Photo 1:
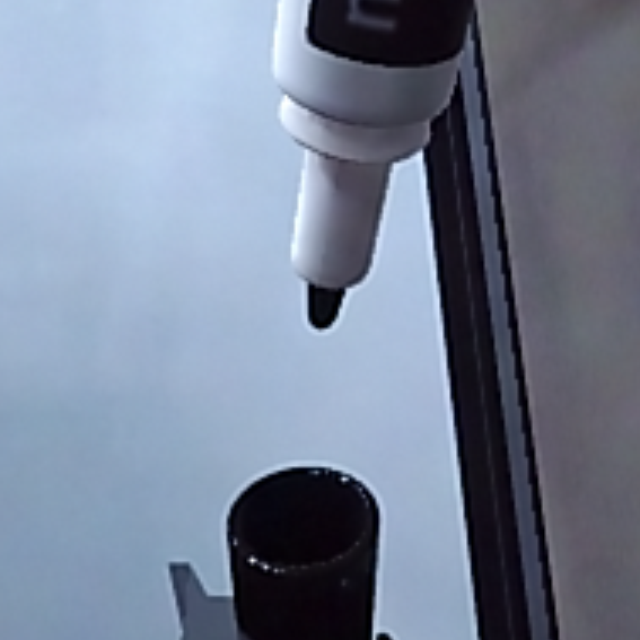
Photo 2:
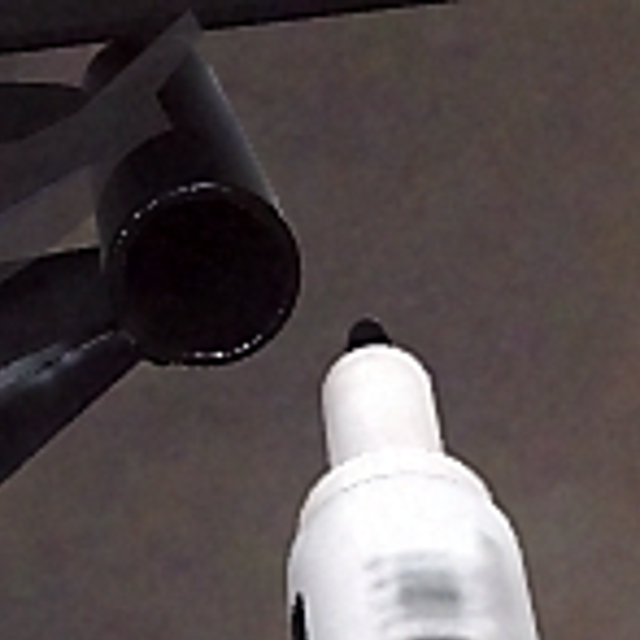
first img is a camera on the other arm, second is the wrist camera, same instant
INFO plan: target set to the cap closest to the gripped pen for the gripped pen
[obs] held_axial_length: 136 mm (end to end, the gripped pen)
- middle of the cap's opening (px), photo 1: (304, 515)
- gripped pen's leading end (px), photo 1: (319, 327)
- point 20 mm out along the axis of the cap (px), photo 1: (302, 334)
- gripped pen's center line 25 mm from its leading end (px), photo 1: (359, 99)
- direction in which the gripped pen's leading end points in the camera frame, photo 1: [-0.19, 0.83, 0.53]
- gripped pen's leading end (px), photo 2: (365, 325)
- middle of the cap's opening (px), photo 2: (204, 278)
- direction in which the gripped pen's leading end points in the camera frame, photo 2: [-0.14, -0.73, 0.67]
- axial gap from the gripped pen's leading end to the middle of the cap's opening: 14.6 mm
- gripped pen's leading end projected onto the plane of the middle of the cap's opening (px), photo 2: (331, 242)
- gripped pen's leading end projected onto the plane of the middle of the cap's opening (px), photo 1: (319, 448)
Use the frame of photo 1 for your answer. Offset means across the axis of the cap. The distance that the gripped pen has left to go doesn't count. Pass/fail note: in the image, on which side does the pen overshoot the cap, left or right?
Right
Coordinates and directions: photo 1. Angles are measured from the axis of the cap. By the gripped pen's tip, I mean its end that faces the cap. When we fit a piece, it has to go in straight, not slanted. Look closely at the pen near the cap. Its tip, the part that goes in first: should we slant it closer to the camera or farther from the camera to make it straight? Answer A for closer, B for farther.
A
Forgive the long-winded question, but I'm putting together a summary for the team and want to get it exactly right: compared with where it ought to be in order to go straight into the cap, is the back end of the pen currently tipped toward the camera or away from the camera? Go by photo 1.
Toward
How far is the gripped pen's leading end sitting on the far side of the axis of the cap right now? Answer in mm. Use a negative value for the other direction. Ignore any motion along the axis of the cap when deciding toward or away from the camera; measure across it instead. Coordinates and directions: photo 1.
+9.5
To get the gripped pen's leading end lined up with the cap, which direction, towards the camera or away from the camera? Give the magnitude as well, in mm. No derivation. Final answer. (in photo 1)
towards, 9.5 mm
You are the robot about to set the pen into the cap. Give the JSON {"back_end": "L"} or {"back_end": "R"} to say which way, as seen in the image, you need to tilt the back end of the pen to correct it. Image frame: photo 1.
{"back_end": "L"}
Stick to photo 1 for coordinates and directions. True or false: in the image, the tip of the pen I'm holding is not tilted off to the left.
False
